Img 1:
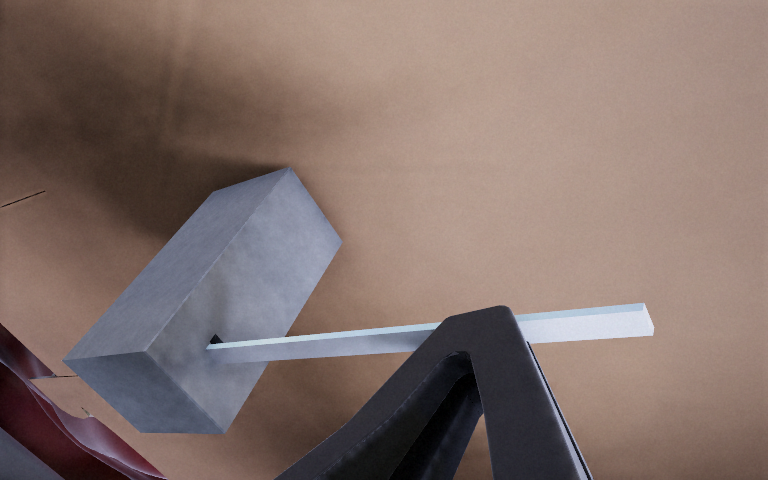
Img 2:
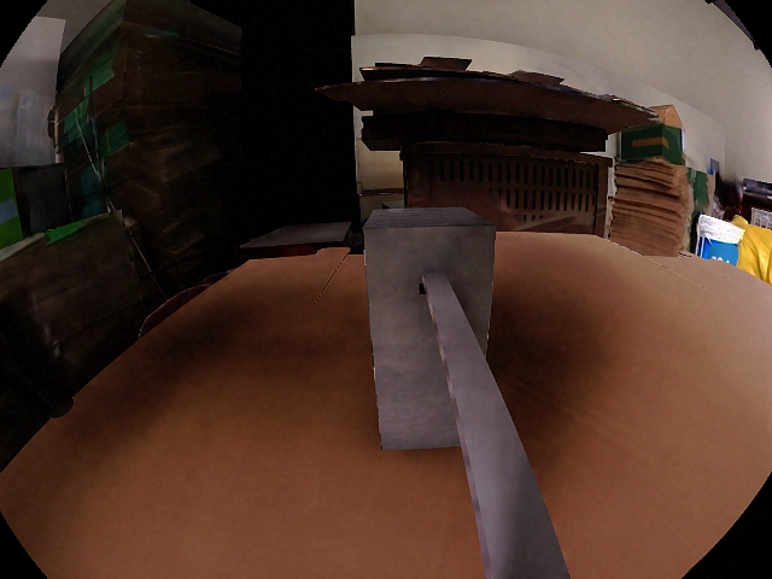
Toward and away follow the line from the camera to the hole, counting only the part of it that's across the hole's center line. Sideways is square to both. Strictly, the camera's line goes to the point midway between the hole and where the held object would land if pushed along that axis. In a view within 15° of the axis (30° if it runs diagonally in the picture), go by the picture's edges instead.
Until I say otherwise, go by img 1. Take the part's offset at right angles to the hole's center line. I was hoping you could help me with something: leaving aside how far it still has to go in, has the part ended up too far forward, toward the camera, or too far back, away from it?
forward
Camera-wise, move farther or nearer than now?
Farther
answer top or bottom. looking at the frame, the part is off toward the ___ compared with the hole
bottom
